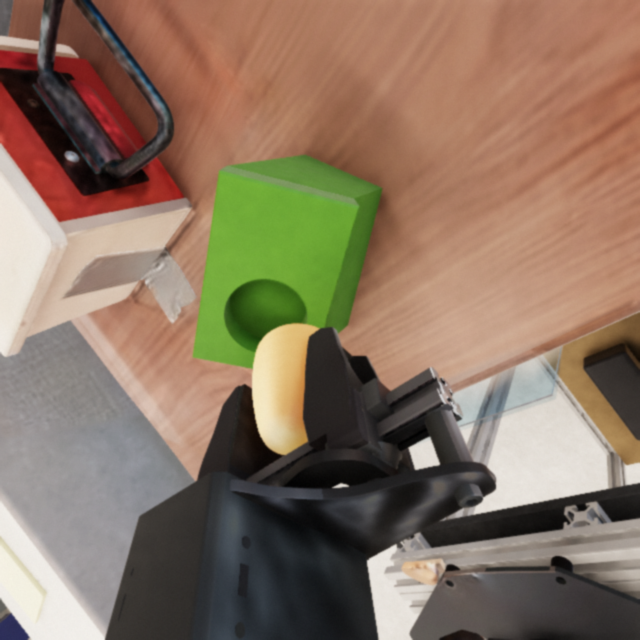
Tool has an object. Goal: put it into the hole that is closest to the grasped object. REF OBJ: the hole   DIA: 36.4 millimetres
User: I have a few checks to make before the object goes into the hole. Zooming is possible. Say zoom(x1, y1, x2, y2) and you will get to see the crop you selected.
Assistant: zoom(190, 220, 430, 460)
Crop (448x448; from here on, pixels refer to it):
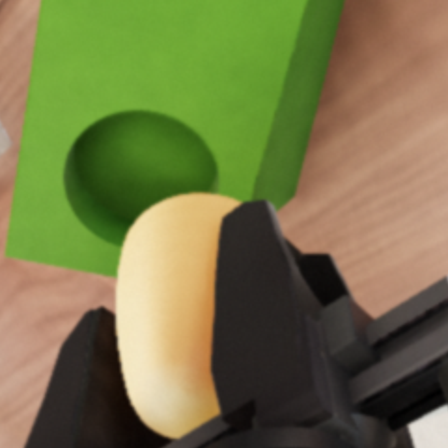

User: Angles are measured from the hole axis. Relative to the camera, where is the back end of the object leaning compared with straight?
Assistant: Away from the camera

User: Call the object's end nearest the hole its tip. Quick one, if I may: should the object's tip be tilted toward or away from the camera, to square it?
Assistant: Away

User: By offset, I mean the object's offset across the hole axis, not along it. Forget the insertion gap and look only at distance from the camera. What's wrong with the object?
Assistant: Too far from the camera.

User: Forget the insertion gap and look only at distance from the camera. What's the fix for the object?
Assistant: Move it toward the camera.
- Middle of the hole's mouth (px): (141, 182)
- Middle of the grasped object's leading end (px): (205, 263)
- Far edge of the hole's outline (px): (137, 249)
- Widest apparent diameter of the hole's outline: 156 px
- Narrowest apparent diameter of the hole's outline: 138 px
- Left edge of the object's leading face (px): (123, 252)
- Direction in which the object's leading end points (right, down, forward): [0.06, -0.48, 0.88]
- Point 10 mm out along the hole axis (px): (138, 201)
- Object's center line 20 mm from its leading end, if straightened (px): (205, 319)
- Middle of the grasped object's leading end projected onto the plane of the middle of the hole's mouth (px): (206, 205)
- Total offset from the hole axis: 16.3 mm
